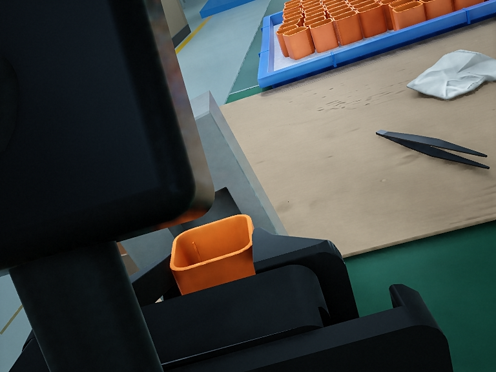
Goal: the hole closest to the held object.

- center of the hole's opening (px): (212, 233)
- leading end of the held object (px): (225, 258)
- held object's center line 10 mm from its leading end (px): (225, 270)
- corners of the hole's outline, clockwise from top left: (161, 218), (226, 186), (262, 248), (200, 277)
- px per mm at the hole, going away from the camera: 1.9
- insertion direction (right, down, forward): [-0.07, -0.41, 0.91]
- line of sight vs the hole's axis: 29°
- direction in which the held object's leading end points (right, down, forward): [-0.06, -0.34, 0.94]
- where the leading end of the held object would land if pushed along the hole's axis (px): (223, 228)
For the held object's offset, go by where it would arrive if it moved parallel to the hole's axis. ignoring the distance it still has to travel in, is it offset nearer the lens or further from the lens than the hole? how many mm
nearer the lens, 2.6 mm
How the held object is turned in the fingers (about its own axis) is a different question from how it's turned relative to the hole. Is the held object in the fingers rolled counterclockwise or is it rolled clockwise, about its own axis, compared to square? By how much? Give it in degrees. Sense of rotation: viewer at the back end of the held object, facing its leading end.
1° counterclockwise
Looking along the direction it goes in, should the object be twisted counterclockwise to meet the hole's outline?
Yes.
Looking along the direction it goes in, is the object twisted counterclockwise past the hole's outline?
No.
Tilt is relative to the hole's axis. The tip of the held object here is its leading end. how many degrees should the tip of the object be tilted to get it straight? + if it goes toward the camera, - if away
+4°
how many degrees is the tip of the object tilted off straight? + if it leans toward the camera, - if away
-4°
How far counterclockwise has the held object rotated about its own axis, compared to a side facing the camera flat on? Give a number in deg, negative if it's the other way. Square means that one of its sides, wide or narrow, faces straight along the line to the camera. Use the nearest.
16
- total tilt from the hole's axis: 4°
